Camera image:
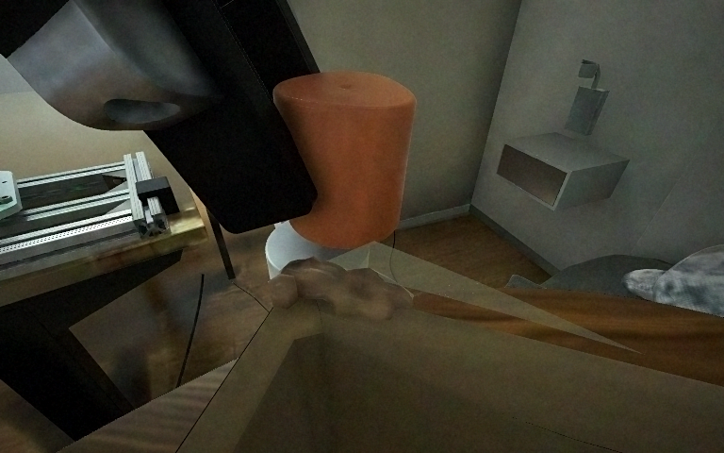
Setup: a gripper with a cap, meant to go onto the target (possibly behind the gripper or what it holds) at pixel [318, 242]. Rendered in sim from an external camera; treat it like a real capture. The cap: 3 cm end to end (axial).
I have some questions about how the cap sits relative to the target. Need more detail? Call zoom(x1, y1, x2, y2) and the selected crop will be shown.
zoom(160, 70, 440, 350)
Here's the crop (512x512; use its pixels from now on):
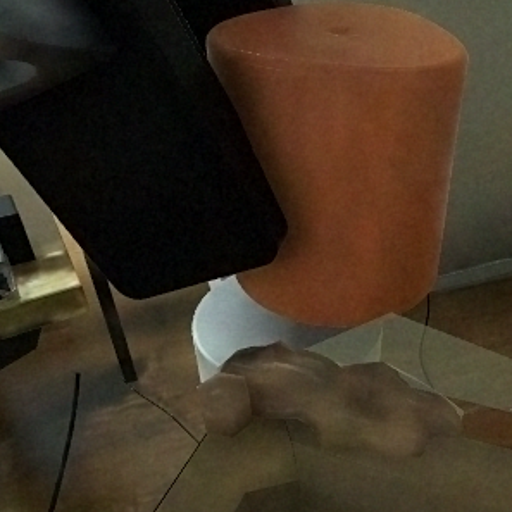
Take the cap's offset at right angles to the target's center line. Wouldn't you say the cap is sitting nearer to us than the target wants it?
No
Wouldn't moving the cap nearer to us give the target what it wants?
Yes
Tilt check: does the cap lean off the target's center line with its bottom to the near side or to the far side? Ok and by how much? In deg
Far side, 0.7°
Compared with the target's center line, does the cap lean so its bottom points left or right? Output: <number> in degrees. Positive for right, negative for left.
-0.2
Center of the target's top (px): [289, 315]
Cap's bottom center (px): [336, 260]
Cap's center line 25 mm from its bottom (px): [341, 76]
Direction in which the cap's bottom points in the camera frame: [-0.06, 0.79, 0.62]
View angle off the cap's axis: 54.4°
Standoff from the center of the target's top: 8 mm
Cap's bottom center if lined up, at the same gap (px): [287, 267]
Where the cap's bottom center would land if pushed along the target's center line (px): [335, 307]
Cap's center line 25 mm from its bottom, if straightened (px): [341, 75]
